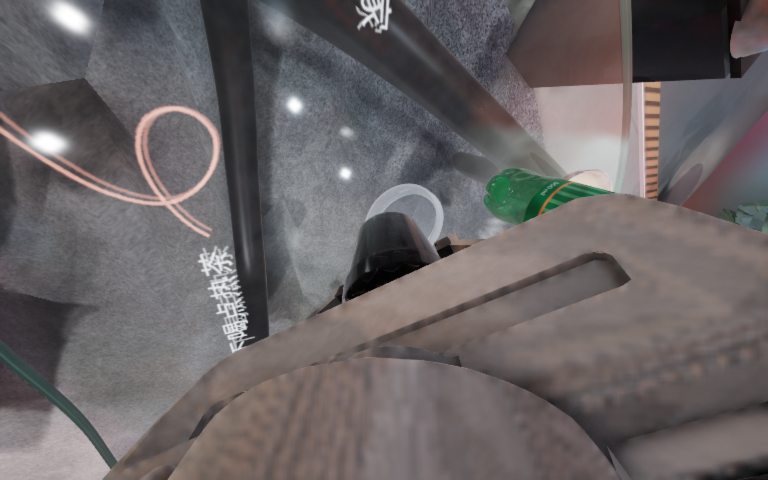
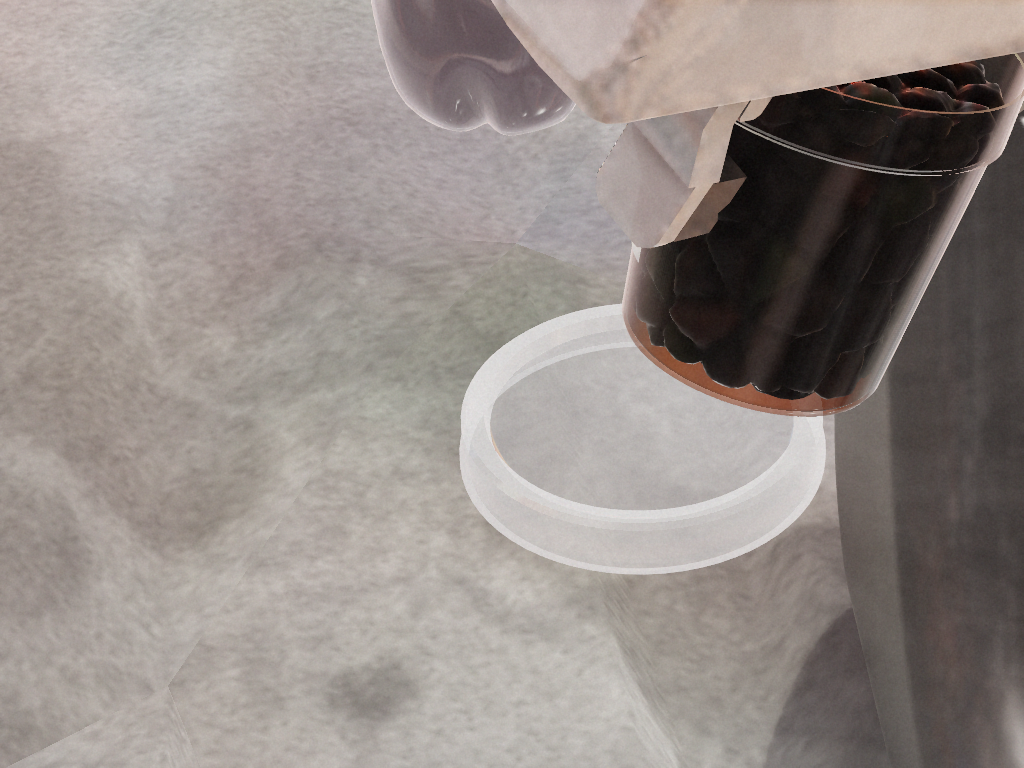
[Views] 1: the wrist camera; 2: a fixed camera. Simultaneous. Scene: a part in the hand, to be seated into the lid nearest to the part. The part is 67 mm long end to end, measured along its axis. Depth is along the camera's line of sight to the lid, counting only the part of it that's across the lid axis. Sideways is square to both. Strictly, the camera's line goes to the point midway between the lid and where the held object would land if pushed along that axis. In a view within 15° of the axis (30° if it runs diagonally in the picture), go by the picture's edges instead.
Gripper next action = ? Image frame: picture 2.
Tilt the part's rear end 16 degrees to the left and 10 degrees toward the viewer, pivoting on its leading end. Move the part 20 mm to the left and 7 mm toward the viewer. Then push it straight in.
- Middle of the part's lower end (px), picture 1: x=389, y=240
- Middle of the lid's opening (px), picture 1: x=408, y=229
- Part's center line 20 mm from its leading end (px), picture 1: x=392, y=255
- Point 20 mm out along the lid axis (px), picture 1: x=421, y=239
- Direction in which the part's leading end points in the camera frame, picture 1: [-0.08, -0.55, 0.83]
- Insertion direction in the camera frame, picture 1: [-0.39, -0.45, 0.80]
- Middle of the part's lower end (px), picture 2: x=748, y=346
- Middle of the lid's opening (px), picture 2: x=641, y=407
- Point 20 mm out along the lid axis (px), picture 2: x=639, y=323
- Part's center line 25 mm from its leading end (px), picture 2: x=786, y=232
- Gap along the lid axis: 9 mm
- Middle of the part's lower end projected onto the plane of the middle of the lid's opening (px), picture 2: x=748, y=383
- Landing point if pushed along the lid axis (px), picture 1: x=384, y=235
